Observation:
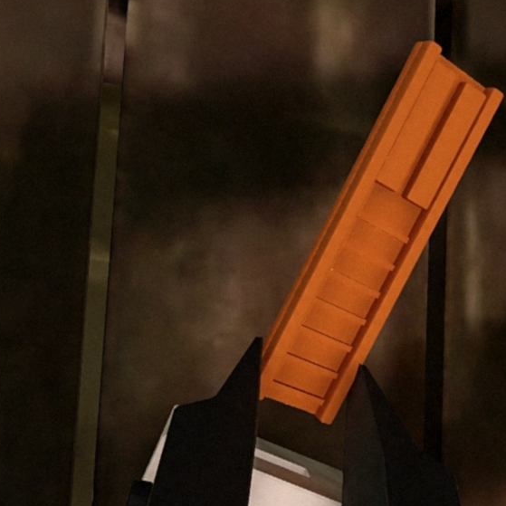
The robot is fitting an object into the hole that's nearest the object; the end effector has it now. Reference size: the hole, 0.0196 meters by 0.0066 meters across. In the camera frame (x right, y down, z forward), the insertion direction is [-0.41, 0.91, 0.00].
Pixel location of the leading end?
[286, 406]
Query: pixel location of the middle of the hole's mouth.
[263, 455]
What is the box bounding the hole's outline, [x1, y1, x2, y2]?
[216, 432, 310, 478]
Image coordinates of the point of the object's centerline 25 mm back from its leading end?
[345, 293]
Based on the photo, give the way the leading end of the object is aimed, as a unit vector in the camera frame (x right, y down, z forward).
[-0.46, 0.88, 0.11]
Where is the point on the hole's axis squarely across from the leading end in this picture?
[285, 405]
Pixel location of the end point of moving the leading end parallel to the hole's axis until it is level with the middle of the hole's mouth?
[264, 455]
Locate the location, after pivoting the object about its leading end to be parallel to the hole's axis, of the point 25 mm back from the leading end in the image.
[338, 289]
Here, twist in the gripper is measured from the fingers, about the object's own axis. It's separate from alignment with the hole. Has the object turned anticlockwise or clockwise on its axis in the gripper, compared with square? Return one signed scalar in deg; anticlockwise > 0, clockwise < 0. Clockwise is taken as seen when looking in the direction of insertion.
17
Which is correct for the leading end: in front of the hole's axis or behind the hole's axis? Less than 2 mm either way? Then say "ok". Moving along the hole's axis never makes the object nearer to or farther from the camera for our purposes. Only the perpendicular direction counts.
ok
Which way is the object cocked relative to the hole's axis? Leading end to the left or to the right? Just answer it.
left
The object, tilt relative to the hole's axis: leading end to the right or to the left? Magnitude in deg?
3° left
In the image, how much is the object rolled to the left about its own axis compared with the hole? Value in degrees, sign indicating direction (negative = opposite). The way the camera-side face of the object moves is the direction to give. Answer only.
-19
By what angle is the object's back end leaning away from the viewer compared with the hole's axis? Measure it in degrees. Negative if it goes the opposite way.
-6
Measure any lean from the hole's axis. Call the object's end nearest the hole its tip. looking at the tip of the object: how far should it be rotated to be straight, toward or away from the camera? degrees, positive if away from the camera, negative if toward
-6°
